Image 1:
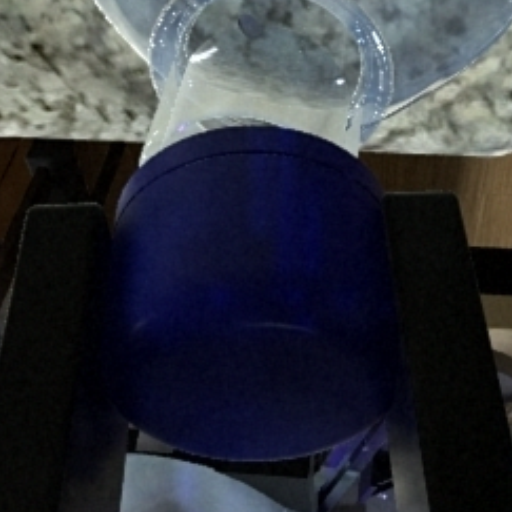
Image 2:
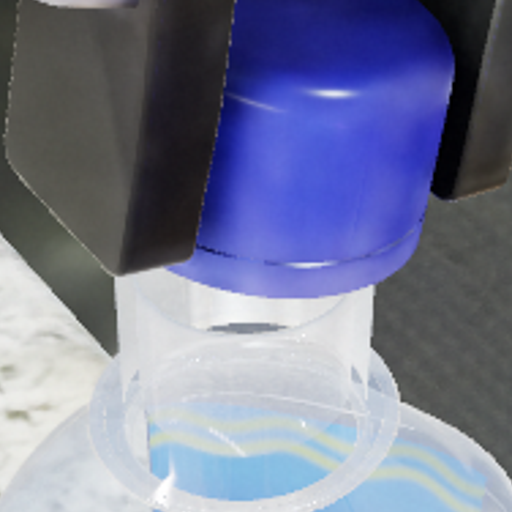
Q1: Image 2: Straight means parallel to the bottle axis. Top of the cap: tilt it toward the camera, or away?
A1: Toward
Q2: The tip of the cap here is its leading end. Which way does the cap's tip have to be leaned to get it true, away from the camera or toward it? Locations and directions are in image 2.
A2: Away
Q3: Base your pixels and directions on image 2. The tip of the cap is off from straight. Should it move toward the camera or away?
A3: away
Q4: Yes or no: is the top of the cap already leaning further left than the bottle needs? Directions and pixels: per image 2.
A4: no
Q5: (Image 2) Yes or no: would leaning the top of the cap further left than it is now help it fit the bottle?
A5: yes
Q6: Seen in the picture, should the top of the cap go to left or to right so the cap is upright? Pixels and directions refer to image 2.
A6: left
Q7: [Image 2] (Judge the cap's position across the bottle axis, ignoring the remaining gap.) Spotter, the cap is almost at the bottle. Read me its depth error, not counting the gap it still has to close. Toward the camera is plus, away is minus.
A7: -1 mm
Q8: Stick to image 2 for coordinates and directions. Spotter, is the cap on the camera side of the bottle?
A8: No
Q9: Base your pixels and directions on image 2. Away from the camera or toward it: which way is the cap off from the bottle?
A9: away
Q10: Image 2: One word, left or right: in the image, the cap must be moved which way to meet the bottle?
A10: left
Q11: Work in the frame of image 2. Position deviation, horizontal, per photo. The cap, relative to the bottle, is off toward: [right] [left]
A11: Right
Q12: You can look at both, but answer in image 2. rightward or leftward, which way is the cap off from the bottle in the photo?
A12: rightward
